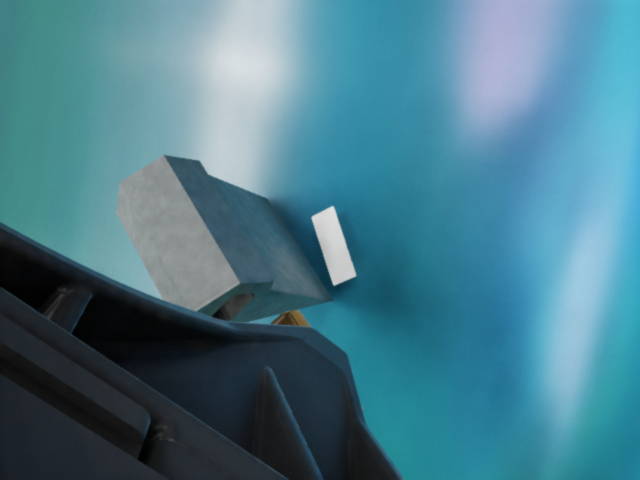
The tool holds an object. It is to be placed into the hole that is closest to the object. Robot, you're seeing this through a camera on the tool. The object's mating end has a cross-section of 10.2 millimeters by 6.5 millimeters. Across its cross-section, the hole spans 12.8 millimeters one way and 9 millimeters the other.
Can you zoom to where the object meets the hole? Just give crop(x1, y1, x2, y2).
crop(140, 200, 340, 400)
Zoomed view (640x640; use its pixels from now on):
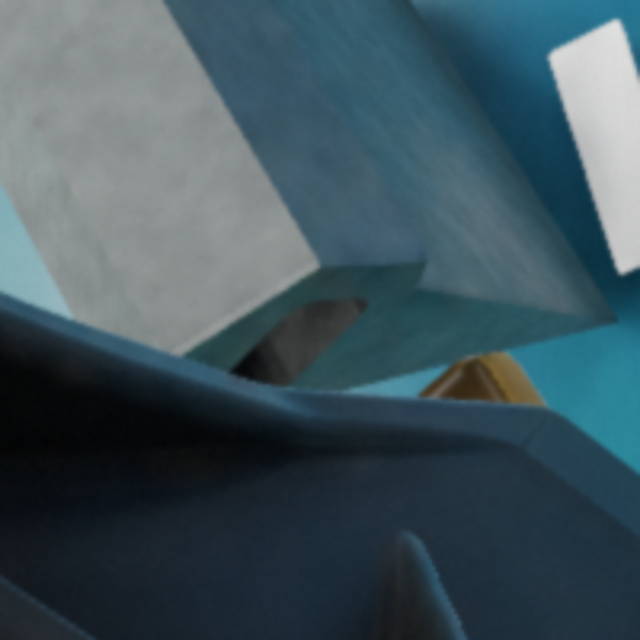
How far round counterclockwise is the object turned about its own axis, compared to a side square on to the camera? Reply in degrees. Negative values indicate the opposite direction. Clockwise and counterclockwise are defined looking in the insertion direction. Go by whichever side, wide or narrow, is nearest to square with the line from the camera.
26
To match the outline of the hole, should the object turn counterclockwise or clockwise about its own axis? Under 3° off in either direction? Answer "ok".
counterclockwise
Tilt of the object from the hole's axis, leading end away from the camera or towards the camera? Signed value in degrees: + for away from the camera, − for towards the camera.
-4
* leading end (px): (442, 384)
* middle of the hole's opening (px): (286, 352)
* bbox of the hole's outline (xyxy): [192, 296, 380, 408]
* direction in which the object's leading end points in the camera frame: [-0.55, -0.78, 0.30]
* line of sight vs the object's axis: 76°
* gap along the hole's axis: 7 mm
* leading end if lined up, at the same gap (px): (336, 437)
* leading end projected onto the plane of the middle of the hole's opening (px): (392, 301)
